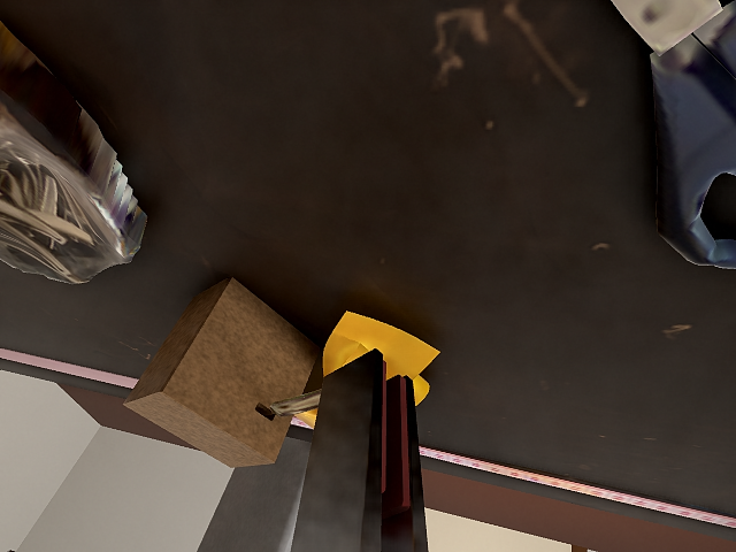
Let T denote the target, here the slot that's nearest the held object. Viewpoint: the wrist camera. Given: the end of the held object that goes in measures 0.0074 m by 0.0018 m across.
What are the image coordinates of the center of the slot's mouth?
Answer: [265, 411]

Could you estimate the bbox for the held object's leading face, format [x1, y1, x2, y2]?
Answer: [268, 404, 279, 416]

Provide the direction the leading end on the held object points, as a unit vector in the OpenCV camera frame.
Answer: [-0.72, 0.31, 0.61]

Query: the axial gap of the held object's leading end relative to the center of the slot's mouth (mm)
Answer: 3 mm

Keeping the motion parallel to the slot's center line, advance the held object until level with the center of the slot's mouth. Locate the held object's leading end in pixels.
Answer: [269, 411]

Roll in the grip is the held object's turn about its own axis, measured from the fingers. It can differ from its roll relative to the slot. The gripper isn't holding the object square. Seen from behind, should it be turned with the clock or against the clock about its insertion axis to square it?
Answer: It should be turned against the clock.

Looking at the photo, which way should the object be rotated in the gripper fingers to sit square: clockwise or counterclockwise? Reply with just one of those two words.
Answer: counterclockwise

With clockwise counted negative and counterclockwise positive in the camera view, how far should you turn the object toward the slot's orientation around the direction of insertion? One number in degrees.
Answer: +12°

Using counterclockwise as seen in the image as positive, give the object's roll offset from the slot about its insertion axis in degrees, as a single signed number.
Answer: -12

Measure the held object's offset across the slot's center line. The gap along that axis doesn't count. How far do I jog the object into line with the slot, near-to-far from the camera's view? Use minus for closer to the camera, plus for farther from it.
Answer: -2 mm

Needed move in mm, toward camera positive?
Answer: 2 mm
